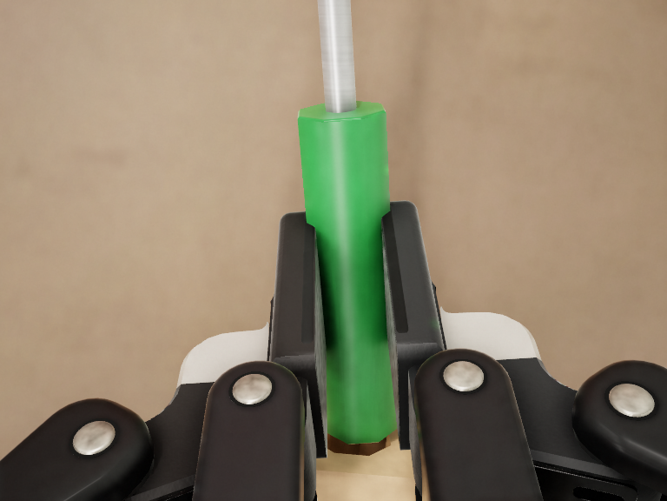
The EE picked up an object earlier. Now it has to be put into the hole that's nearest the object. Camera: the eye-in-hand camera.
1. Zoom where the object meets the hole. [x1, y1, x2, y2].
[210, 111, 600, 501]
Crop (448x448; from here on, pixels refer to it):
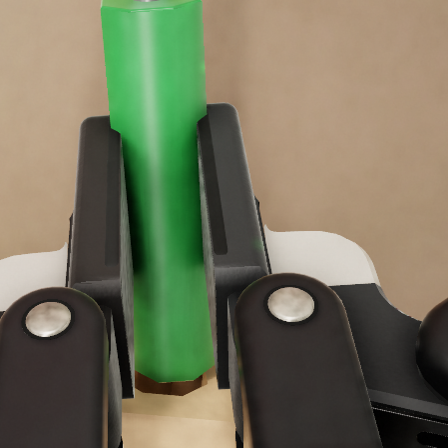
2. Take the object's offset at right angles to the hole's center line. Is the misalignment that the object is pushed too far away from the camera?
Yes
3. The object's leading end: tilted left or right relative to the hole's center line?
Right
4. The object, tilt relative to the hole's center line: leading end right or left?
Right
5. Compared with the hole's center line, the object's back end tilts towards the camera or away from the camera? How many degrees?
8.0° towards
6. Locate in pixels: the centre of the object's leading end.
(173, 357)
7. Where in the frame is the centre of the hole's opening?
(160, 370)
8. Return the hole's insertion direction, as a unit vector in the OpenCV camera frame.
[-0.11, 0.96, 0.26]
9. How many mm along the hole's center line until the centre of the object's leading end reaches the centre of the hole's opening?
2.2 mm
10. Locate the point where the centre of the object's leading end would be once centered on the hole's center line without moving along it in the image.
(162, 358)
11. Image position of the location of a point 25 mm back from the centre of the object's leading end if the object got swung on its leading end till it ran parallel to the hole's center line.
(192, 215)
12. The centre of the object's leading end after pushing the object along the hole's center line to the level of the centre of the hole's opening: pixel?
(172, 369)
